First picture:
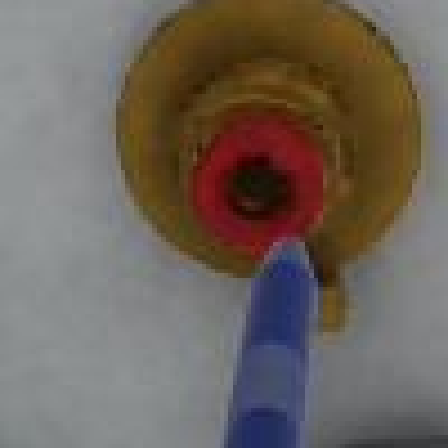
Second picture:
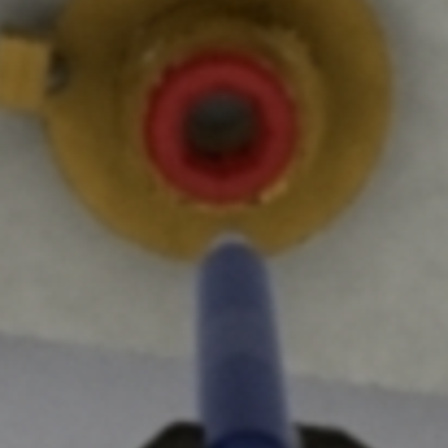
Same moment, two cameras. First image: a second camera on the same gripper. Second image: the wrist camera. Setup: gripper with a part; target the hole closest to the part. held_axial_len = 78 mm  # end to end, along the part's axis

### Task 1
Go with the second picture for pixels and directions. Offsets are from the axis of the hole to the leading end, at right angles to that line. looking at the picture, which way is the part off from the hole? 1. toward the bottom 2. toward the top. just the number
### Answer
1
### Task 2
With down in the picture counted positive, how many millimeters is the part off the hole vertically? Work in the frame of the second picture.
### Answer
7.2 mm
